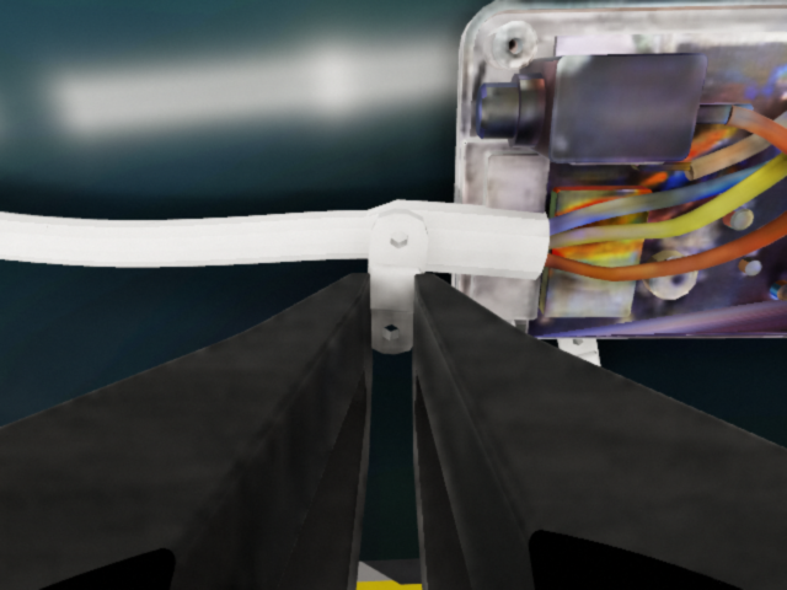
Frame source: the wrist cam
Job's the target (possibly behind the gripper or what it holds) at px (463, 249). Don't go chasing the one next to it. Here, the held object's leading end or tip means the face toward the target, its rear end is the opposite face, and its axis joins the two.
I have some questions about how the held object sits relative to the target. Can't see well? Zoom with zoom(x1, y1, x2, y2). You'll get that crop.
zoom(120, 40, 610, 530)
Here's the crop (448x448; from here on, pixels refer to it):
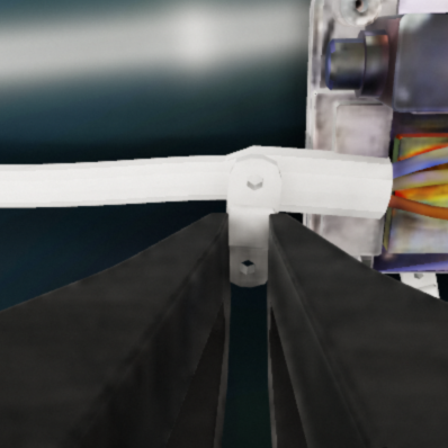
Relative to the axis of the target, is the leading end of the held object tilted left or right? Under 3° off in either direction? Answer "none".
none
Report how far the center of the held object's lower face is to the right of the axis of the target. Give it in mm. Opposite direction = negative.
-11.0
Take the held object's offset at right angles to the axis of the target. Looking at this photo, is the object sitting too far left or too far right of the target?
It's sitting too far left.
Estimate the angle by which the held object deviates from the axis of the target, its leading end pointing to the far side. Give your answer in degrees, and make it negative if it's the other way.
1
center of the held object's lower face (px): (251, 219)
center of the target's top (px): (314, 191)
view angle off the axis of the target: 20°
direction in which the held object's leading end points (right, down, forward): [0.02, -0.38, 0.93]
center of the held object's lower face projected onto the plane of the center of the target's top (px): (252, 198)
